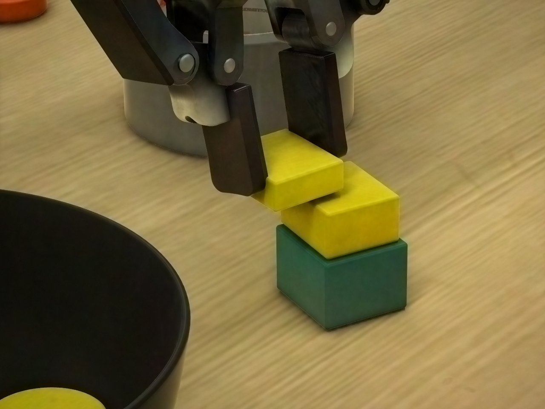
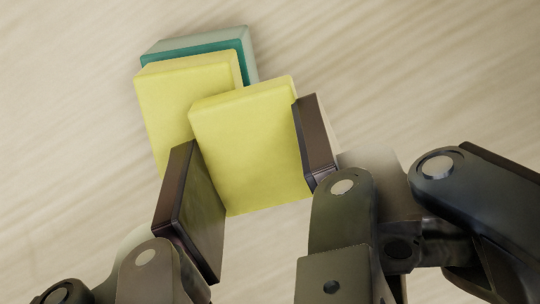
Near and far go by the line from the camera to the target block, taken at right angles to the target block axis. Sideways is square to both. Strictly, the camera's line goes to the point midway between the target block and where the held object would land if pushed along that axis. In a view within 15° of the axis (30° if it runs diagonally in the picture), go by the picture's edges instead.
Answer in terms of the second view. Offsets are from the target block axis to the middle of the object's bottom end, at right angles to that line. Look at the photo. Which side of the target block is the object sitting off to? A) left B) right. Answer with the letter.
B

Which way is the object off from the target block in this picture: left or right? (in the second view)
right

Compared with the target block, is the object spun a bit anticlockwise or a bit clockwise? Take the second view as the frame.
anticlockwise

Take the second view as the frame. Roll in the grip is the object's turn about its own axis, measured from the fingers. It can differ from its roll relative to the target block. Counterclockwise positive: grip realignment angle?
+6°
